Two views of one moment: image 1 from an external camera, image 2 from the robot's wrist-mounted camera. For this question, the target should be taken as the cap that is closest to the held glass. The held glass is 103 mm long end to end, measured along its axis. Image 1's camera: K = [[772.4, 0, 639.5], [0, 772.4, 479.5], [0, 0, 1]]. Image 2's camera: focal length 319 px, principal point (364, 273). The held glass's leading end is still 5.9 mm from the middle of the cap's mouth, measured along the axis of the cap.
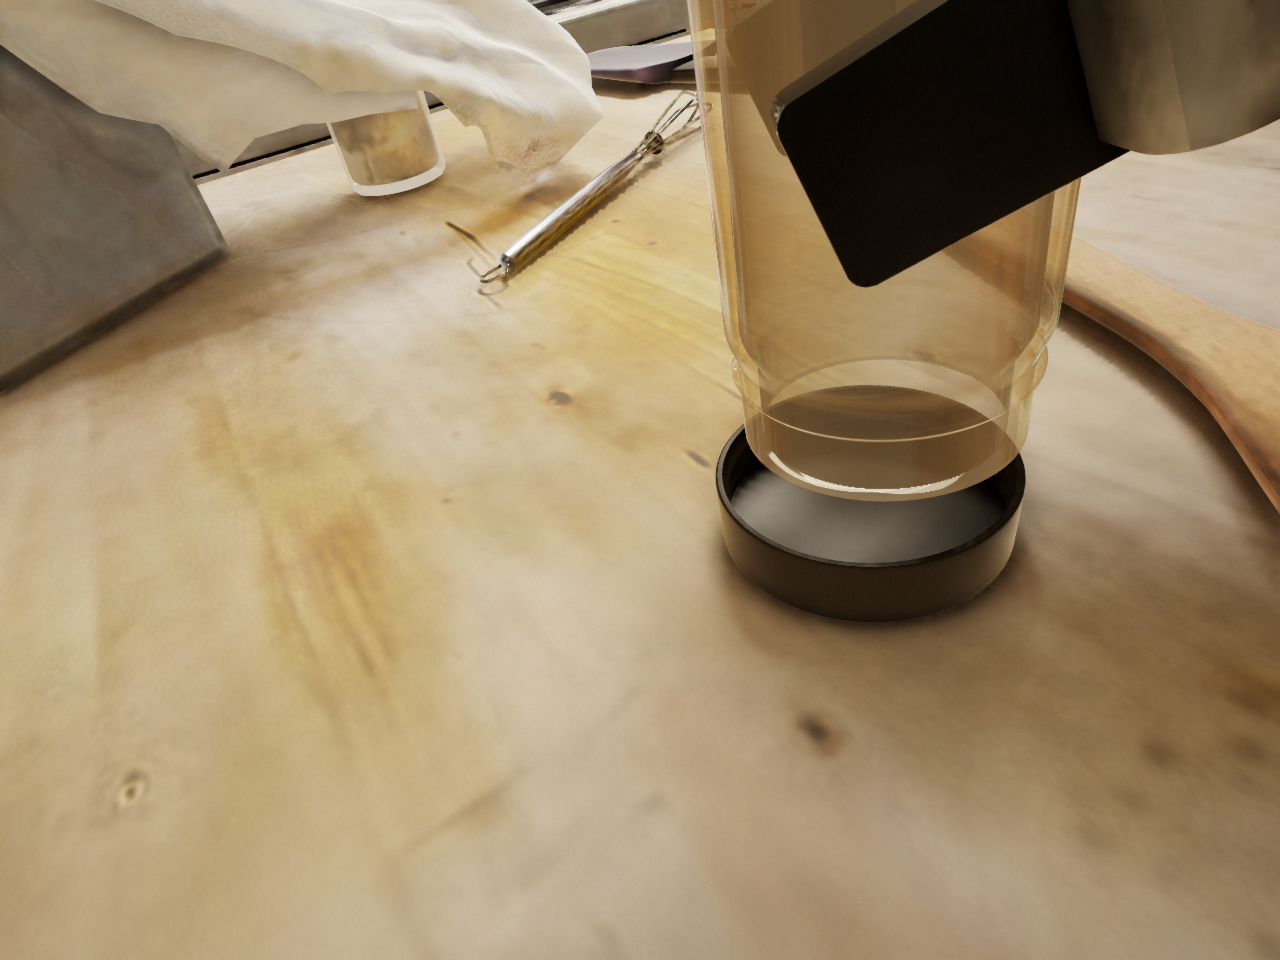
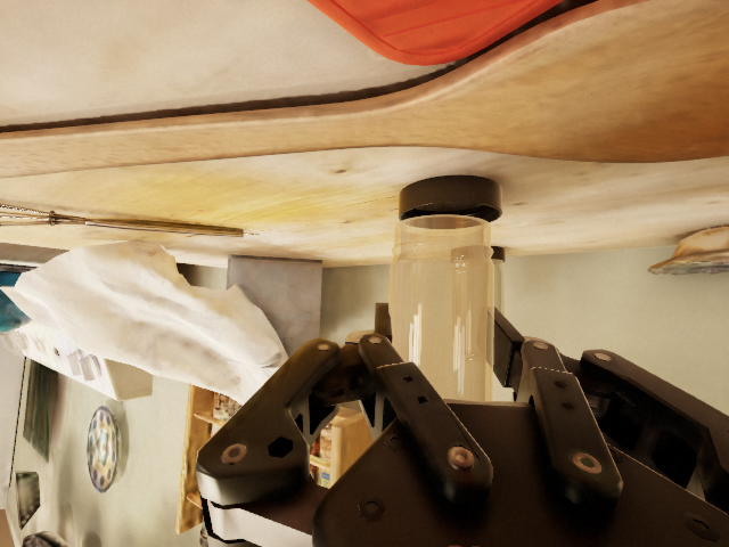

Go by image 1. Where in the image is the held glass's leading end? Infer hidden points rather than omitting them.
(879, 417)

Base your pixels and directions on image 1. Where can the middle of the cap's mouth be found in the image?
(862, 463)

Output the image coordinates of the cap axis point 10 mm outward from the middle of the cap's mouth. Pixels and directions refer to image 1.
(863, 413)

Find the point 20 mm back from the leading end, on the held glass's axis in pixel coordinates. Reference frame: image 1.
(881, 306)

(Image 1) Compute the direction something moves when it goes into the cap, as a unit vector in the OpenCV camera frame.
[0.17, 0.78, 0.61]

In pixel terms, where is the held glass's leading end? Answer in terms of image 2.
(441, 227)

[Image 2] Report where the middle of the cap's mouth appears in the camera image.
(448, 217)

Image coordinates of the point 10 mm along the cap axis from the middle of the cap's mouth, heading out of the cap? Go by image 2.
(448, 237)

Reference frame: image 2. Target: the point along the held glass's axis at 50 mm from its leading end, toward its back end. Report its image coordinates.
(438, 332)

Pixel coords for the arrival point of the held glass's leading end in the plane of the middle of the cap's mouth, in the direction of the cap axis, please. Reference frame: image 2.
(441, 215)

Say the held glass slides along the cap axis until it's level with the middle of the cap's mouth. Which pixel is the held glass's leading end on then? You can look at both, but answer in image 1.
(878, 445)

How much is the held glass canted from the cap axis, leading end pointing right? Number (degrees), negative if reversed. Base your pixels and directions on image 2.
1.4

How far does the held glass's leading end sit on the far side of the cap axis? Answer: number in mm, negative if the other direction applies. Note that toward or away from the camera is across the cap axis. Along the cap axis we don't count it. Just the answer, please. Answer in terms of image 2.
-4.5

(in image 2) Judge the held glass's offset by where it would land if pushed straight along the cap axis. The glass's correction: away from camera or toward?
Away from the camera.
